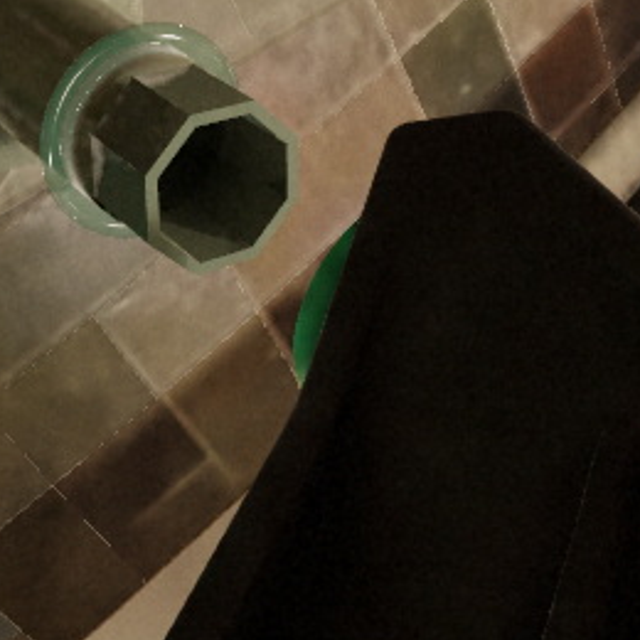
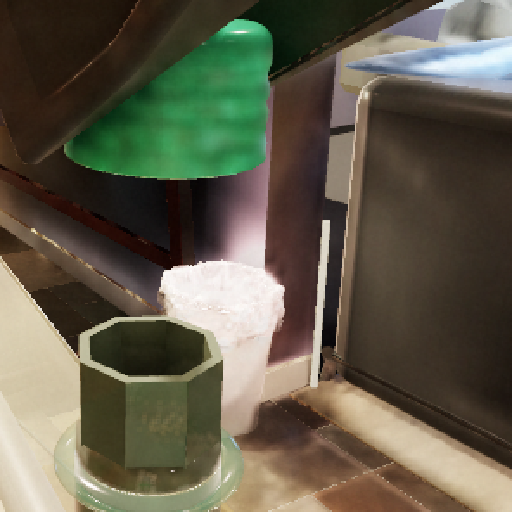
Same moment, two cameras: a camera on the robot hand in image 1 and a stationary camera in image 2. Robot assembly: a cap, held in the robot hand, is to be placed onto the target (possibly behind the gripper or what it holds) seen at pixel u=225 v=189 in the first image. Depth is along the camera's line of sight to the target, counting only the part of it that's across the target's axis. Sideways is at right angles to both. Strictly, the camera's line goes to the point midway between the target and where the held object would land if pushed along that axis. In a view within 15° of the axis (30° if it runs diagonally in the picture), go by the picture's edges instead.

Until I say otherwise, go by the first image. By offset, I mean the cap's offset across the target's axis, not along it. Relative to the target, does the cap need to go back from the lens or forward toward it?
Forward toward the lens, 3.1 mm.
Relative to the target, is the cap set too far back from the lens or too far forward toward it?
Too far back from the lens, 3.1 mm.
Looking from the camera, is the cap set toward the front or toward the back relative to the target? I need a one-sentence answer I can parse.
It is set toward the back.
